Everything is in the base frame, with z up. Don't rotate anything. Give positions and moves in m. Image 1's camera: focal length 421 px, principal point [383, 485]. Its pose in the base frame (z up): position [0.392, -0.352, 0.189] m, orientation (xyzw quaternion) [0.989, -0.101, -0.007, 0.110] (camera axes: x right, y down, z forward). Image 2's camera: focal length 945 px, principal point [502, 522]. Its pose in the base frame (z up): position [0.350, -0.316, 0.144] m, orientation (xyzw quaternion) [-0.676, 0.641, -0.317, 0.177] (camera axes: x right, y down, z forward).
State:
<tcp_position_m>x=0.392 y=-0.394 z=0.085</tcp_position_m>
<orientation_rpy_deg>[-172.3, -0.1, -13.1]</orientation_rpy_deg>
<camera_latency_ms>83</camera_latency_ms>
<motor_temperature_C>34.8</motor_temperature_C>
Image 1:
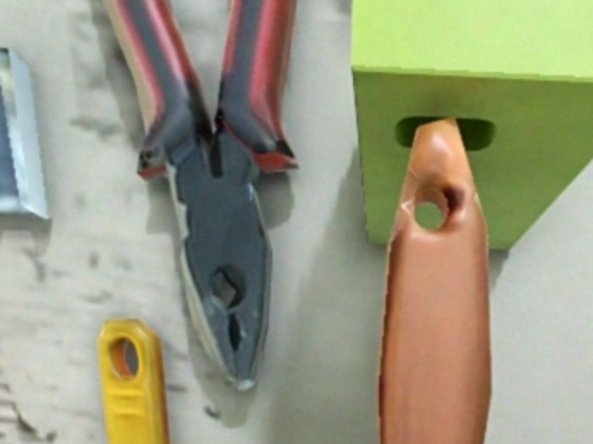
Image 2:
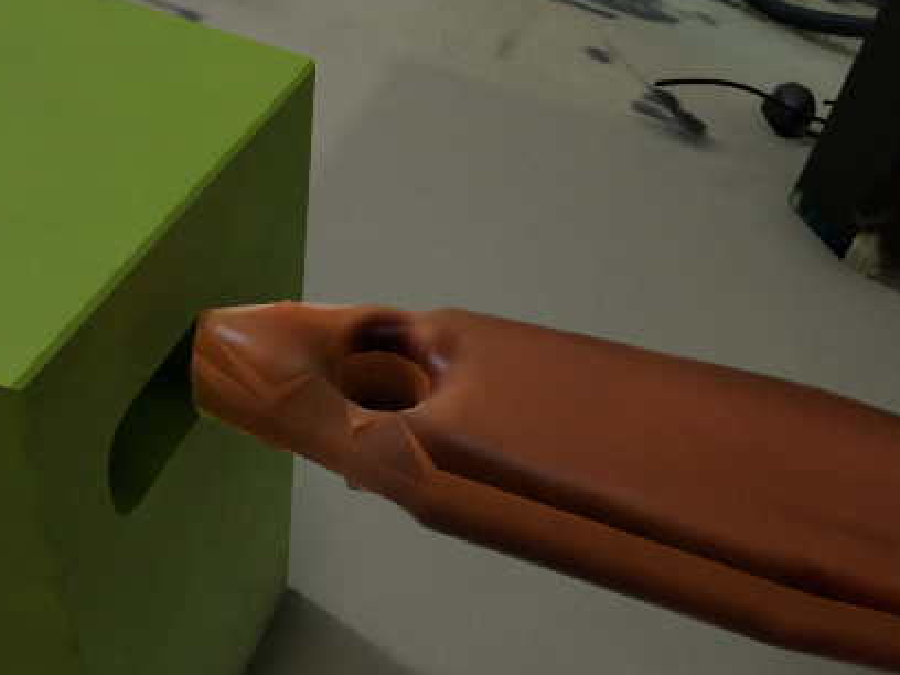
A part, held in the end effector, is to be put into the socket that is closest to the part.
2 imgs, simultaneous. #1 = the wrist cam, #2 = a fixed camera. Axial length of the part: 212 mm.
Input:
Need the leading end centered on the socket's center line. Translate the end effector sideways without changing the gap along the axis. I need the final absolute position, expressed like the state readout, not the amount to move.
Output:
x=0.394 y=-0.394 z=0.074
